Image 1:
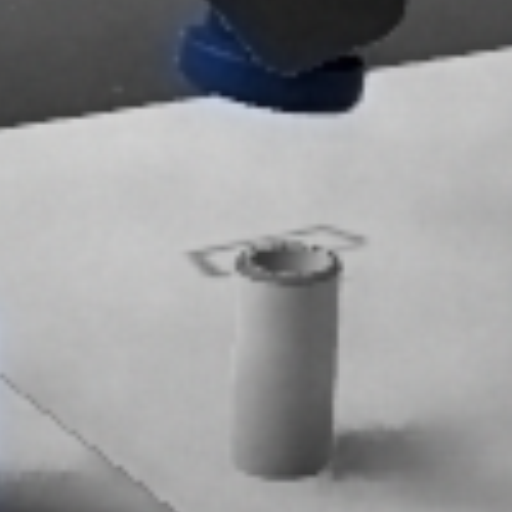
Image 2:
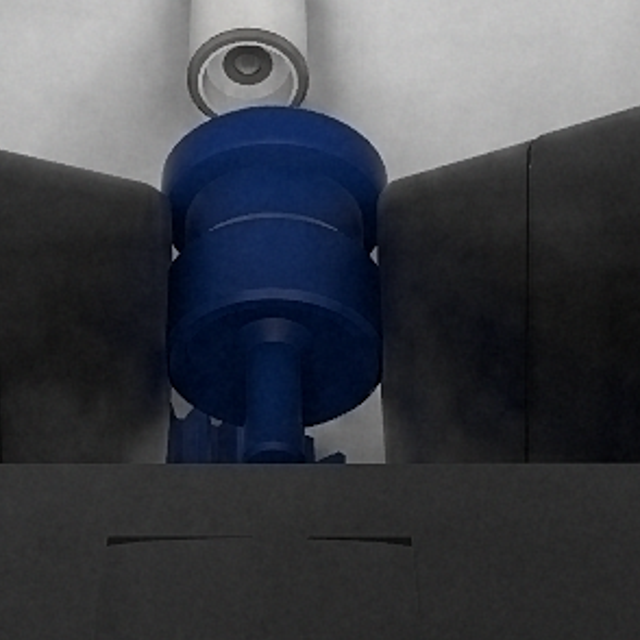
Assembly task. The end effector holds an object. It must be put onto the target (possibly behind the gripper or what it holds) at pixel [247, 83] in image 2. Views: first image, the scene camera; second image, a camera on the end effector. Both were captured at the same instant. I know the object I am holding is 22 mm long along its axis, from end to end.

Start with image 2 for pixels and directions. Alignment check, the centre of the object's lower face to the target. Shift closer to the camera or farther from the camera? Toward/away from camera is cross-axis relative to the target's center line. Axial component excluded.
farther
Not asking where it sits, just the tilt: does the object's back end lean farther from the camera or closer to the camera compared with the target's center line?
farther
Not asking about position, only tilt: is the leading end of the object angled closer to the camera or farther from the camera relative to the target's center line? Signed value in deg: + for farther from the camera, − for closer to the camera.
-10
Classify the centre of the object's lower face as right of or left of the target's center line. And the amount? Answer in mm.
1.7 mm right
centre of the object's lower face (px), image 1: (266, 88)
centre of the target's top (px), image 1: (288, 258)
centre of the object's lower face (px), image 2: (274, 179)
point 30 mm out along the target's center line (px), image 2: (247, 374)
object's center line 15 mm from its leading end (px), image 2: (273, 365)
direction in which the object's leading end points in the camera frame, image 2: [0.04, -0.67, 0.74]
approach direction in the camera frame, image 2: [0.04, -0.53, 0.85]
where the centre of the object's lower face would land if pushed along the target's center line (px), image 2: (272, 63)
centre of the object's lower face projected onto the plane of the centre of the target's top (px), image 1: (264, 252)
